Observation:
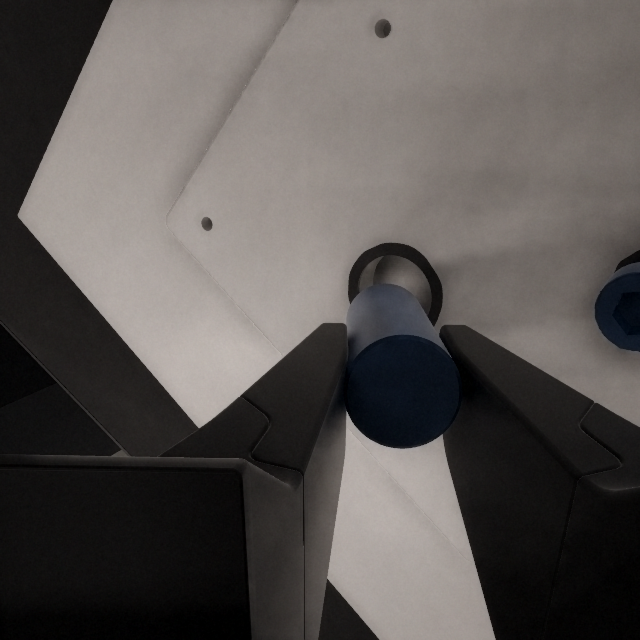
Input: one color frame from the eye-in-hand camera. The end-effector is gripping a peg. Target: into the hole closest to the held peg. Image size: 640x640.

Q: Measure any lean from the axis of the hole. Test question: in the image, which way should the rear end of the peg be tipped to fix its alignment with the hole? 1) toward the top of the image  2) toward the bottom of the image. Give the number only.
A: 2

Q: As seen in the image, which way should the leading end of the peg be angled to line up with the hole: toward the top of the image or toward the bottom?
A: top

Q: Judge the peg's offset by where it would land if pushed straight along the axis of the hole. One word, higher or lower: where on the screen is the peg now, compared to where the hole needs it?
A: lower

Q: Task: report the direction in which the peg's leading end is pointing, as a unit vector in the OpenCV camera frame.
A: [0.05, -0.19, 0.98]

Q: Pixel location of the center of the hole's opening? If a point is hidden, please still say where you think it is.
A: (393, 294)

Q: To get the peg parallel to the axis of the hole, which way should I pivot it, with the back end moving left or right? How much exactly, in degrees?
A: left, 26°

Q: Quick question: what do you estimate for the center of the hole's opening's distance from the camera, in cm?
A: 14.5 cm

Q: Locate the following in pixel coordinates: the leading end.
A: (384, 321)

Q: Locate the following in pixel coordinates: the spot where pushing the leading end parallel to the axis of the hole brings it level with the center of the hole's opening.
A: (397, 313)
